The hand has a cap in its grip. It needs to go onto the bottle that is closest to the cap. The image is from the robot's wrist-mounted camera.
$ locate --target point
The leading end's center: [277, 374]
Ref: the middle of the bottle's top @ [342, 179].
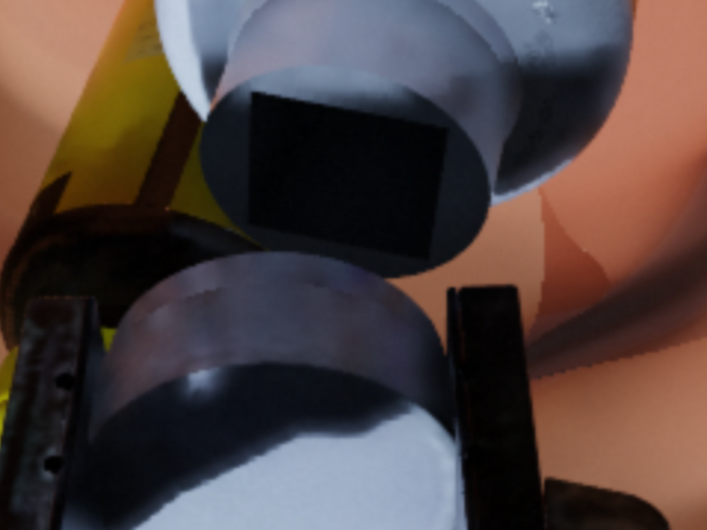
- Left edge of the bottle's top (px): [199, 136]
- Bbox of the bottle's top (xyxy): [198, 64, 490, 280]
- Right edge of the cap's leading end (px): [440, 398]
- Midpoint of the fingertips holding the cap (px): [275, 353]
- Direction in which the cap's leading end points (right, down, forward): [0.02, -0.73, 0.68]
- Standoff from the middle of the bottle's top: 18 mm
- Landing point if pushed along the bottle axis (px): [313, 255]
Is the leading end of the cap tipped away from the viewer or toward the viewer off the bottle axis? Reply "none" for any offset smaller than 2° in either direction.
Away
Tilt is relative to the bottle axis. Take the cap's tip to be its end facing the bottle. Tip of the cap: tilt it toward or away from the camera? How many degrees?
Toward, 7.1°
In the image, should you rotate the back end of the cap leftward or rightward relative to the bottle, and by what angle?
Leftward, 11.6°
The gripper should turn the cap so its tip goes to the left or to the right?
So the tip goes to the right.
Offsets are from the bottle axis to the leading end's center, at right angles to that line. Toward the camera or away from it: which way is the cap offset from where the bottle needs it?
Away
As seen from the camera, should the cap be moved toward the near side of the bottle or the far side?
near
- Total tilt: 13.6°
